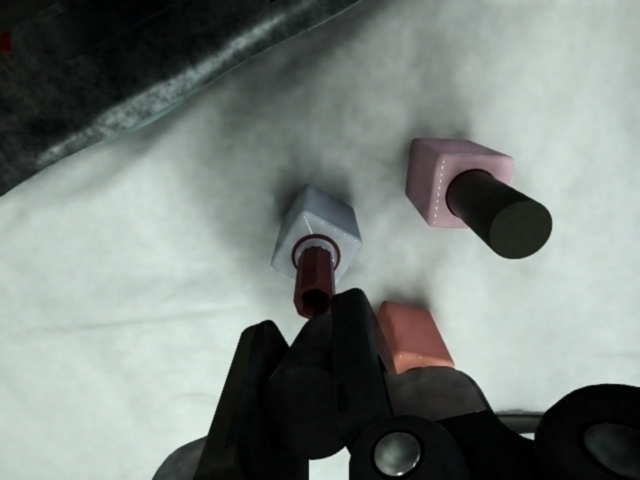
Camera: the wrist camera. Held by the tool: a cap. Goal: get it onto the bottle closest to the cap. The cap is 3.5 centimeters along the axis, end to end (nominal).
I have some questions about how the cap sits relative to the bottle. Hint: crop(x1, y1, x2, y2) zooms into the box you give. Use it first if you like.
crop(150, 170, 460, 480)
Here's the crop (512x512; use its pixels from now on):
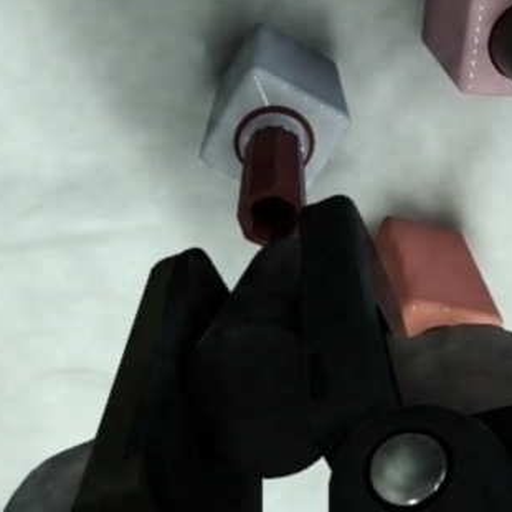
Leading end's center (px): x=298, y=288
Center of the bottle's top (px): x=272, y=219
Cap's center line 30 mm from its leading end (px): x=267, y=379
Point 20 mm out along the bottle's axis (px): x=270, y=290
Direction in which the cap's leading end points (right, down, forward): [0.14, -0.06, 0.99]
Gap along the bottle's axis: 16.8 mm
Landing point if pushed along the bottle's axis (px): x=295, y=229
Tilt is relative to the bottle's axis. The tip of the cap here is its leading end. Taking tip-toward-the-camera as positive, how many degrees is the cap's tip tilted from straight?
-19 degrees
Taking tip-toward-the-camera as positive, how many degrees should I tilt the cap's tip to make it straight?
19 degrees
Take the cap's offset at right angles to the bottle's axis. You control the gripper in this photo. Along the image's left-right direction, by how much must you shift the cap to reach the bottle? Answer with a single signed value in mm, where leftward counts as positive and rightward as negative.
+4.2 mm
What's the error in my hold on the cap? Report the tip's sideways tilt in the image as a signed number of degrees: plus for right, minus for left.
8°
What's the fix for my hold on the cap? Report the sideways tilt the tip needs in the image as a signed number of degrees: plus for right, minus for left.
-8°
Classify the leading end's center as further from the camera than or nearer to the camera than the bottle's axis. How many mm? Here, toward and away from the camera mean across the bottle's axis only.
Further, 2.2 mm
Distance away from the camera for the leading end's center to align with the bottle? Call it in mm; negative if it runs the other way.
-2.2
